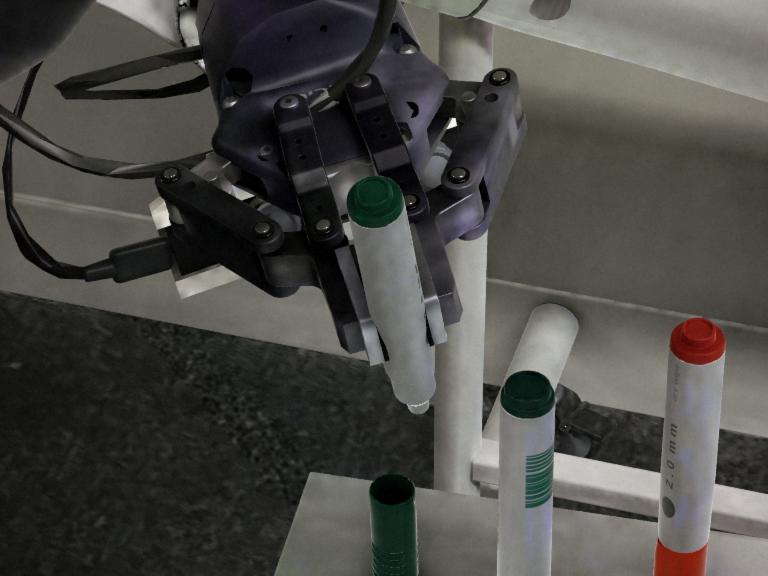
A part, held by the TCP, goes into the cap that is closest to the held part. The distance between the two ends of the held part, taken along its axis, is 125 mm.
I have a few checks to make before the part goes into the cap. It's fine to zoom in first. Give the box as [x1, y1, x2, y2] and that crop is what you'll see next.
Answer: [280, 320, 530, 570]
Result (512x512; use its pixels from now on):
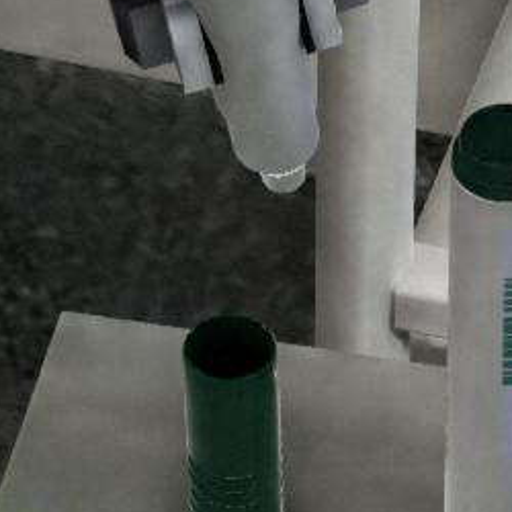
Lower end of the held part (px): (287, 188)
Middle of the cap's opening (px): (229, 347)
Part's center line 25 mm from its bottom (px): (269, 106)
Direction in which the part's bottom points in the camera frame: [0.12, 0.56, 0.82]
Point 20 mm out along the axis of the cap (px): (228, 263)
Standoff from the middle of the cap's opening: 36 mm
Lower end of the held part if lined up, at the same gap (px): (227, 196)
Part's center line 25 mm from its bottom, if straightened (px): (286, 76)
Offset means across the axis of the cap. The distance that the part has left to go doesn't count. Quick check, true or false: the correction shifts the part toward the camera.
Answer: True
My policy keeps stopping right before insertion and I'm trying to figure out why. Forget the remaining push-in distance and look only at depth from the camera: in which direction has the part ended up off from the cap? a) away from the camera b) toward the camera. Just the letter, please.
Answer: a
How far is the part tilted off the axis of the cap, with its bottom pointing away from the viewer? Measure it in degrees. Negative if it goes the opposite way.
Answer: +14
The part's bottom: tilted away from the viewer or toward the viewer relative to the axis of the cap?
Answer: Away
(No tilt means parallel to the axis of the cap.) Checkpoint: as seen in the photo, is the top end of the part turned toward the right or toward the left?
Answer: left
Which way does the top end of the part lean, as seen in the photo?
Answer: Left
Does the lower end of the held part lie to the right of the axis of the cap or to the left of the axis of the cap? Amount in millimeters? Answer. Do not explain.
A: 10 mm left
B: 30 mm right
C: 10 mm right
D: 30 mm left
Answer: C
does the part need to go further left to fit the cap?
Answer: yes
